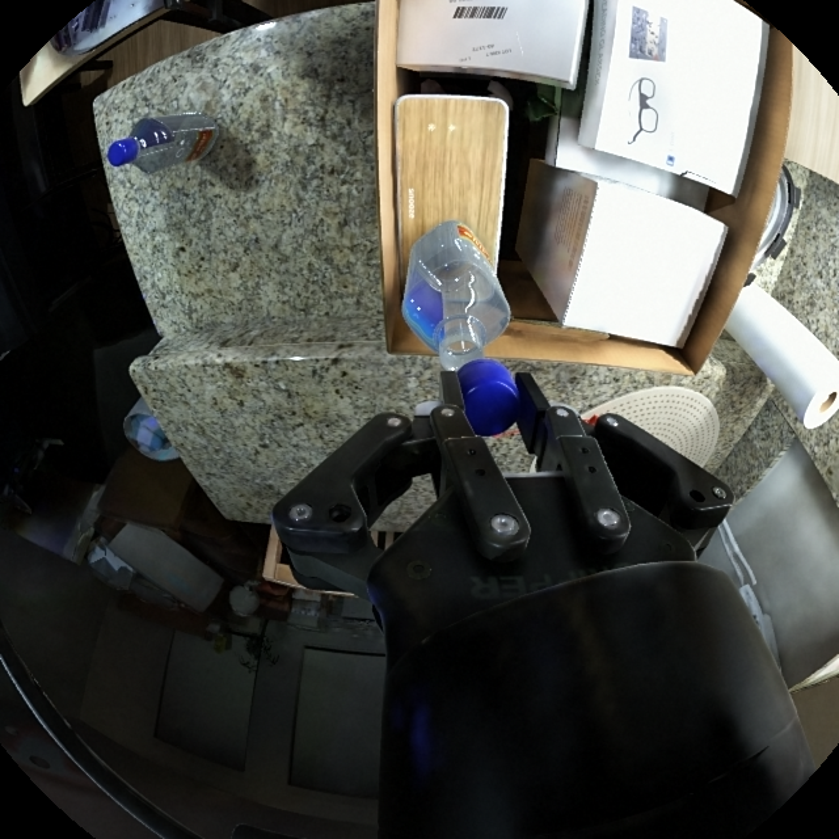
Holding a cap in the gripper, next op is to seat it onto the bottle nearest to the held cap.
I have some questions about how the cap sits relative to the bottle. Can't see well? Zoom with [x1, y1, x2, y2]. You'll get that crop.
[410, 280, 600, 470]
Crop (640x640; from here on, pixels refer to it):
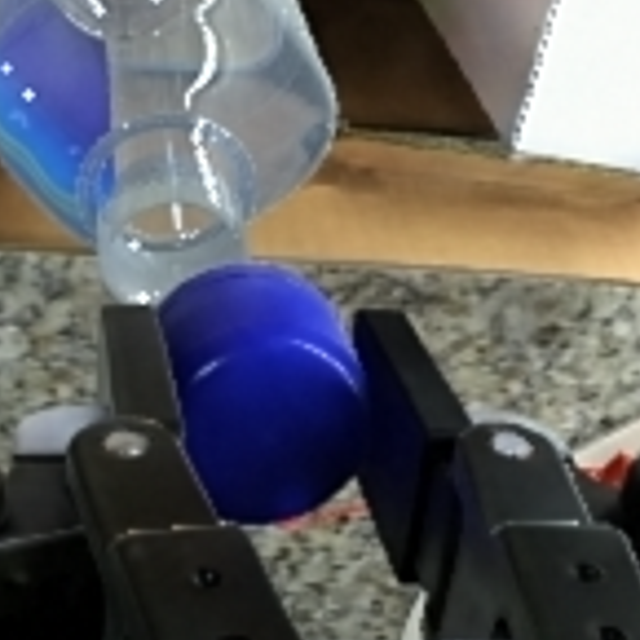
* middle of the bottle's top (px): (174, 259)
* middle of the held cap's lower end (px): (240, 360)
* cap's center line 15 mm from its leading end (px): (258, 412)
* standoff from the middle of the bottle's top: 32.1 mm
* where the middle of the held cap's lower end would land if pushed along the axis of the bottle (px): (220, 234)
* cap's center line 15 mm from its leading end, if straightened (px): (251, 432)
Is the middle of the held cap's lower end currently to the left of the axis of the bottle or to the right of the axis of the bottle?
right
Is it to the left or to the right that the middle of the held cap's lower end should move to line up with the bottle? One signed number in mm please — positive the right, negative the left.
-7.9
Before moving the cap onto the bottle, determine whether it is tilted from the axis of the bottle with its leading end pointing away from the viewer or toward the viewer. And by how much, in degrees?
12 deg away
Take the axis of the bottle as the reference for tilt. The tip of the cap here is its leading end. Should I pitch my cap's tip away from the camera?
No.
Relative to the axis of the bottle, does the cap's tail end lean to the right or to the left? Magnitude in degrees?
4 deg right
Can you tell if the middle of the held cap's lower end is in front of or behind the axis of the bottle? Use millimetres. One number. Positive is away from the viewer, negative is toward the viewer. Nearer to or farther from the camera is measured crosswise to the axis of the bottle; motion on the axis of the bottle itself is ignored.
-3.8
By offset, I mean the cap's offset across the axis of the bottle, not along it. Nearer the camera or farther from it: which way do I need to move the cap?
Farther from it.
